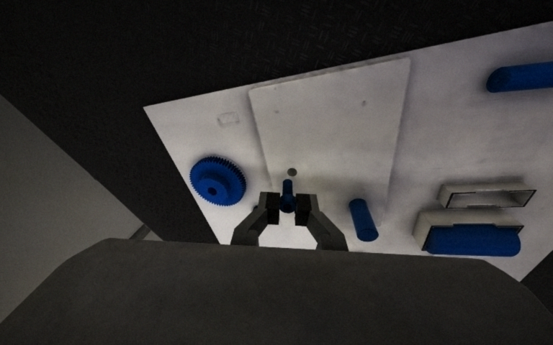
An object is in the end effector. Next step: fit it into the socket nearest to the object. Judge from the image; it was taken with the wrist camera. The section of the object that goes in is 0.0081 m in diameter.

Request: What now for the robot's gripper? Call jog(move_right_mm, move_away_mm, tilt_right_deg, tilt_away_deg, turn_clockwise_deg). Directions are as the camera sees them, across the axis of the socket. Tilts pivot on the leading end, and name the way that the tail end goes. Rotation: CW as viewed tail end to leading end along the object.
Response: jog(2.4, -0.5, -7, -3, 0)
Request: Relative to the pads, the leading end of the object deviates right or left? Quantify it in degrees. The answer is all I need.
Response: 0.0 degrees
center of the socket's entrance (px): (292, 172)
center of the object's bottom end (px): (287, 182)
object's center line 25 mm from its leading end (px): (287, 204)
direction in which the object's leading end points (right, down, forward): [0.05, -0.60, 0.80]
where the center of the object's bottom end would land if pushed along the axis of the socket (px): (289, 172)
